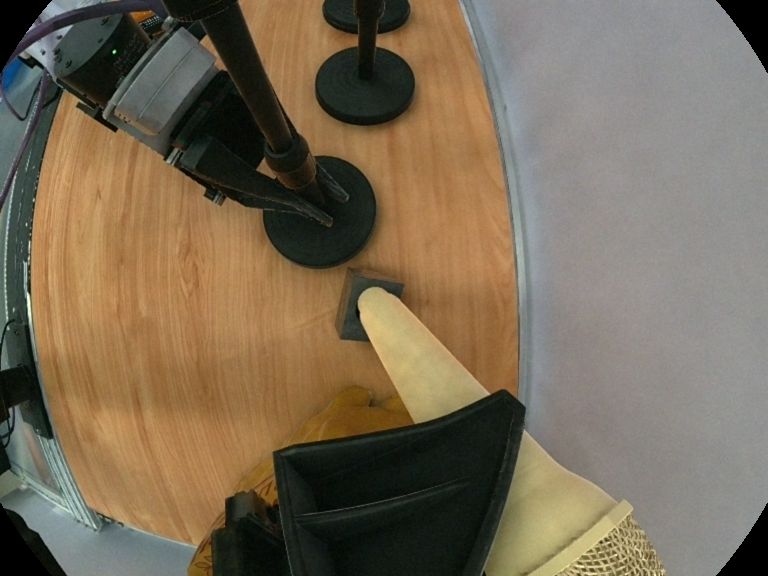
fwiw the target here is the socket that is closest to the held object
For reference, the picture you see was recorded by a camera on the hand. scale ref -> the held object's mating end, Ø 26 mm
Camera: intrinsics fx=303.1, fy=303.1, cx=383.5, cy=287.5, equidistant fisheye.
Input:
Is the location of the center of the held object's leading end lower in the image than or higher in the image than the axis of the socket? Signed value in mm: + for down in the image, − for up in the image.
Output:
-8

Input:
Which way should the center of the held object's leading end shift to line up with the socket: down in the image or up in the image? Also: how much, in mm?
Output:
down, 8 mm

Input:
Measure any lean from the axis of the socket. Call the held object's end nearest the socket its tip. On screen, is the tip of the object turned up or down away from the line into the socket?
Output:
up

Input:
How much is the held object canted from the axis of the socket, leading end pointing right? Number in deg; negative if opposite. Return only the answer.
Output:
1

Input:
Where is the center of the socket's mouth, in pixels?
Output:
(372, 309)

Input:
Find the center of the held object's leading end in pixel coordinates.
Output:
(373, 301)

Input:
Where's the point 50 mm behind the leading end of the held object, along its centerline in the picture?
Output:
(395, 332)

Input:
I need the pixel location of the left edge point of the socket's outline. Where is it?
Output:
(355, 311)

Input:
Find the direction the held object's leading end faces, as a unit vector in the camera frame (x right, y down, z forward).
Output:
[-0.31, -0.35, 0.89]

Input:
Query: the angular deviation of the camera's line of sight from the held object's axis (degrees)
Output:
28 degrees

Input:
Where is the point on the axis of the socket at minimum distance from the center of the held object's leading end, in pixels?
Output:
(373, 311)

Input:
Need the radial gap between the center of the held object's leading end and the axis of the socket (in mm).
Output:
8 mm
